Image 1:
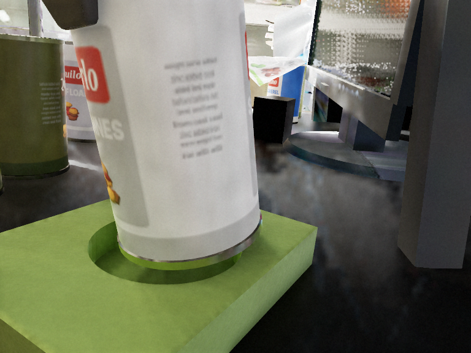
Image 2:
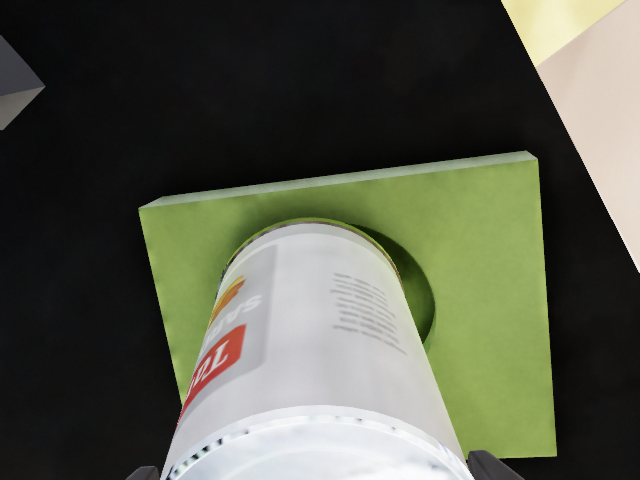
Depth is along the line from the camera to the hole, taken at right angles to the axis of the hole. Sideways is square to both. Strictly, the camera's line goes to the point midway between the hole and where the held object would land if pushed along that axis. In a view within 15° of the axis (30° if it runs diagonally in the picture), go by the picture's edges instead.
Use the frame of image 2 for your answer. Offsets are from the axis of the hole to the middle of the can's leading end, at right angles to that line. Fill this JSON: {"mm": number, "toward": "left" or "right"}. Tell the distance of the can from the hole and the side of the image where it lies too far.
{"mm": 8.5, "toward": "left"}
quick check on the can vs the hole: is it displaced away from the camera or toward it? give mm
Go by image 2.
toward the camera, 1.5 mm
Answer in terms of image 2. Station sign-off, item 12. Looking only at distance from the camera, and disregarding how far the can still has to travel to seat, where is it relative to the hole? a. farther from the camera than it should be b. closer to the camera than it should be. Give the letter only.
b
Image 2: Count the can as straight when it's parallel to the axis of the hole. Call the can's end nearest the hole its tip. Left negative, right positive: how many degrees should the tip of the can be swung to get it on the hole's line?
11°
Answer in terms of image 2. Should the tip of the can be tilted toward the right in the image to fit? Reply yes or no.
yes
